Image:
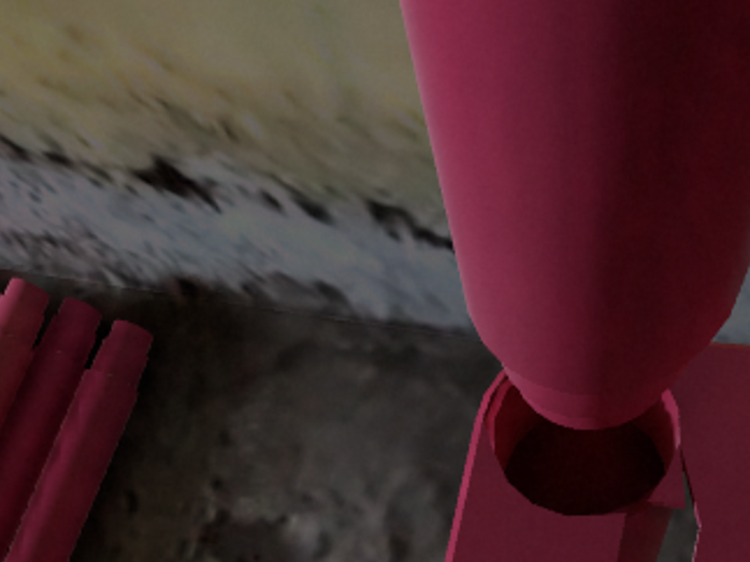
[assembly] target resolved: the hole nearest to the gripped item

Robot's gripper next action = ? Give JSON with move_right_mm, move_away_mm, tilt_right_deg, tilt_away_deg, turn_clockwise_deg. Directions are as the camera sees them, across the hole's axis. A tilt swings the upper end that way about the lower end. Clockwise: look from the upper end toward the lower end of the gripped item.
{"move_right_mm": -0.6, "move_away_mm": -5.6, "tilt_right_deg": 0, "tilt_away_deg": 4, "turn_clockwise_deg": 0}
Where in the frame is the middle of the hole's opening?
(584, 431)
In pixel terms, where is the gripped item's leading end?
(593, 352)
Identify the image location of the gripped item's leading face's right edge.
(679, 350)
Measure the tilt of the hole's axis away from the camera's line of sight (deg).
19
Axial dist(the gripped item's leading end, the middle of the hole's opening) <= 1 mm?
no
